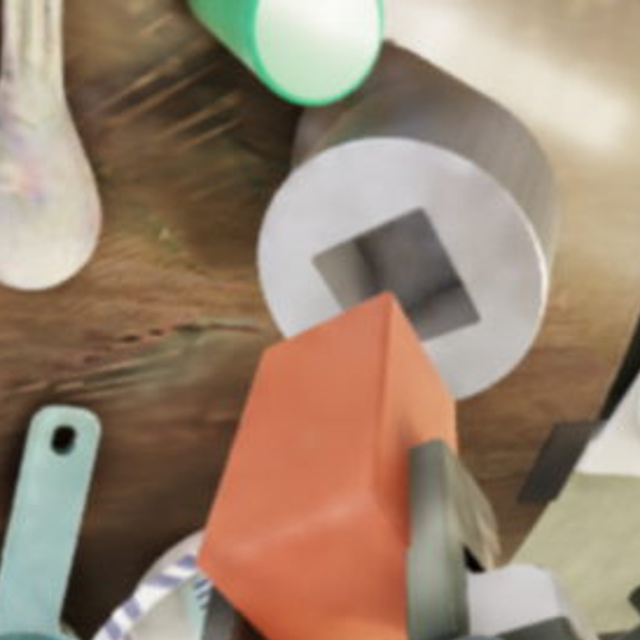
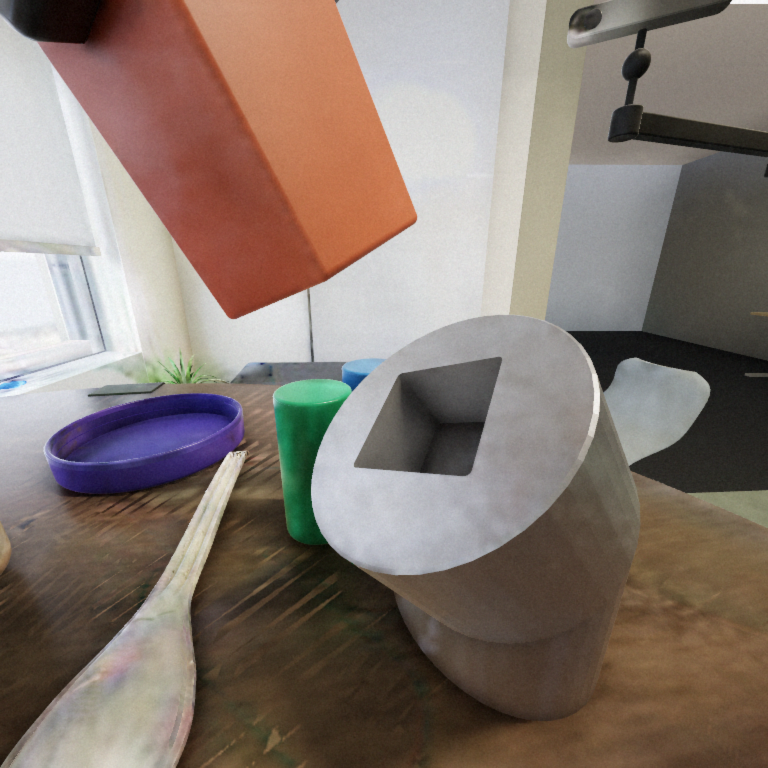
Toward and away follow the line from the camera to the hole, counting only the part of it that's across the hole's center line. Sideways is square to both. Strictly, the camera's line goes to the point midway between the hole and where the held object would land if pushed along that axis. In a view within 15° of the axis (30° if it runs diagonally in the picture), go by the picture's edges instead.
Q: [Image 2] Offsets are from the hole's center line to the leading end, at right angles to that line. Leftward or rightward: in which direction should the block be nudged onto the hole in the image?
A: Leftward
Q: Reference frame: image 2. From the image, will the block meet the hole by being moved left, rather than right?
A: Yes
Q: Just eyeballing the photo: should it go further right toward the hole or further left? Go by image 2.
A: It should go further left.
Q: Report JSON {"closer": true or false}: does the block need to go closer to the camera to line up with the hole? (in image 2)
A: {"closer": true}
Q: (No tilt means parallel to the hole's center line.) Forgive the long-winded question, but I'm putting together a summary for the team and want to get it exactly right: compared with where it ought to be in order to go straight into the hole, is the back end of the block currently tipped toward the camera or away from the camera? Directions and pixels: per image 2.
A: Away
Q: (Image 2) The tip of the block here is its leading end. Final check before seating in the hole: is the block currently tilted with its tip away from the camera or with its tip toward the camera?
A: It is tilted with its tip 6° toward the camera.
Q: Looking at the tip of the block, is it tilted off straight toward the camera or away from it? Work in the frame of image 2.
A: Toward
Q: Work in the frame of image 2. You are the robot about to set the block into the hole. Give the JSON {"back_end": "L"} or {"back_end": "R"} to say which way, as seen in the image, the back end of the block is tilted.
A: {"back_end": "R"}
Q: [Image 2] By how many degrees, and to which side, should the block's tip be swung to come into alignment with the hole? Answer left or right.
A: 10 degrees, right
